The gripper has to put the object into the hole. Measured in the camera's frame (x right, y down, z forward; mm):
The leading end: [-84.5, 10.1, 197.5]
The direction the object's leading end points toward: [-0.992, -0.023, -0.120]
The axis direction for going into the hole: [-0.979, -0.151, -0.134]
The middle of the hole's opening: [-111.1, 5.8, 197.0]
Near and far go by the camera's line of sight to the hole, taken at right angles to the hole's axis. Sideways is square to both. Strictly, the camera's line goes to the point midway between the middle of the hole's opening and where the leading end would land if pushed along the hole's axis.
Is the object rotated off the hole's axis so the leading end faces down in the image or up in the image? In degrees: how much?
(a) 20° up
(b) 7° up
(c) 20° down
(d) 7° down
d

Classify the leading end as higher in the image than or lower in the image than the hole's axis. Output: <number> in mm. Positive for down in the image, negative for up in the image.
0.5

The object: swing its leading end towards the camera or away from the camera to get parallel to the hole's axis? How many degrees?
2° towards

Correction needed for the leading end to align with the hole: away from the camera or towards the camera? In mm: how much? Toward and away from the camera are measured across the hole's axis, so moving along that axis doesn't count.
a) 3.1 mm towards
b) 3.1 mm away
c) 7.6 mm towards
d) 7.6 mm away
b
